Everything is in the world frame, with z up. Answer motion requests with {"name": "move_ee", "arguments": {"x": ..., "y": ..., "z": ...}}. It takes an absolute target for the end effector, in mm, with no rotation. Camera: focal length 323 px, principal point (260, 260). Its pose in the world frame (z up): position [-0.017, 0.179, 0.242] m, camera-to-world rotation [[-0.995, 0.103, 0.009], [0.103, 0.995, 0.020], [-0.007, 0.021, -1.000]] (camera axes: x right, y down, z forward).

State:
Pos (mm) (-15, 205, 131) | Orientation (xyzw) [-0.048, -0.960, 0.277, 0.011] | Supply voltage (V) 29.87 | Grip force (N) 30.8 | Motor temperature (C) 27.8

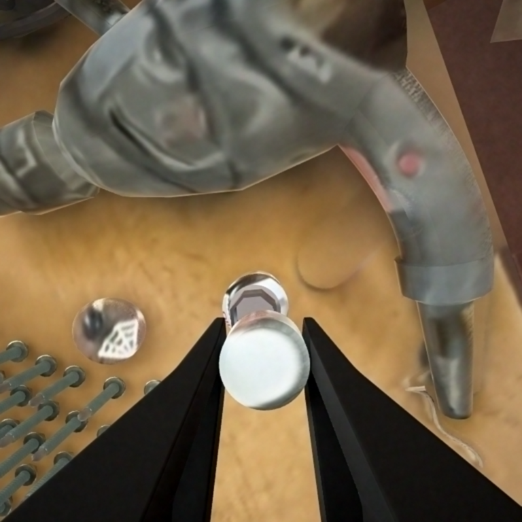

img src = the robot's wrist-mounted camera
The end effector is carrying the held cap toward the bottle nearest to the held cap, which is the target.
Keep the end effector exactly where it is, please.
{"name": "move_ee", "arguments": {"x": -15, "y": 205, "z": 131}}
